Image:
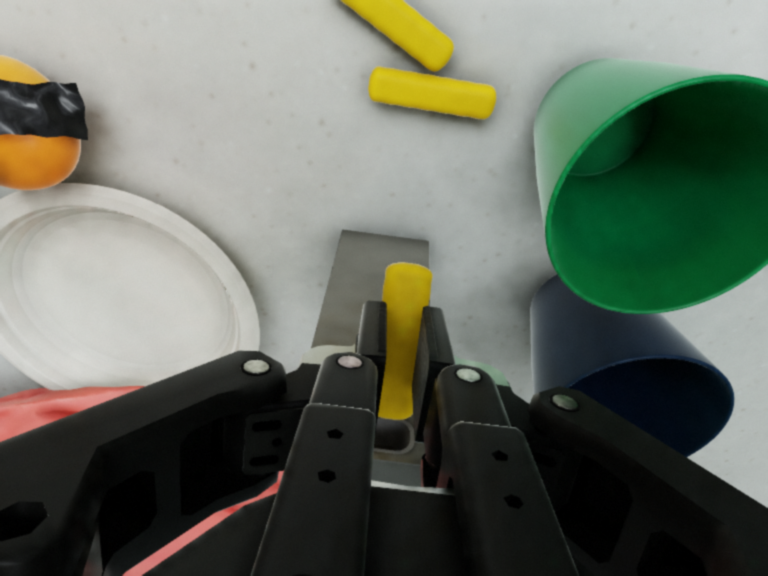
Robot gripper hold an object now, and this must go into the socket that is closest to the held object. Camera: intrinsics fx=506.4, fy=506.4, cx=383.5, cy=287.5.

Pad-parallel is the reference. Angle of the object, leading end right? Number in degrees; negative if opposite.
-0.1
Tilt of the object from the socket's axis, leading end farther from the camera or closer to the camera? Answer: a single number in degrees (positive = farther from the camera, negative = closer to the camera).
-32.8
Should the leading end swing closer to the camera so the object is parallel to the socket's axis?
no
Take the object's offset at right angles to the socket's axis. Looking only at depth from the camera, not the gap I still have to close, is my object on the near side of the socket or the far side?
It's on the near side.
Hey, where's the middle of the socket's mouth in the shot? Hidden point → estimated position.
[385, 434]
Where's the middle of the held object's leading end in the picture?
[389, 417]
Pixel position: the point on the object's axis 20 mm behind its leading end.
[398, 350]
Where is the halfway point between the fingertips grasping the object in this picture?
[400, 333]
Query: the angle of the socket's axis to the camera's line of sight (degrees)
37.4
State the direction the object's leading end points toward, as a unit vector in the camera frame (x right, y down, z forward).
[-0.13, 0.99, 0.07]
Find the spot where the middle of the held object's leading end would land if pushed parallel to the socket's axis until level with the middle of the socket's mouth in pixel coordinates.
[384, 444]
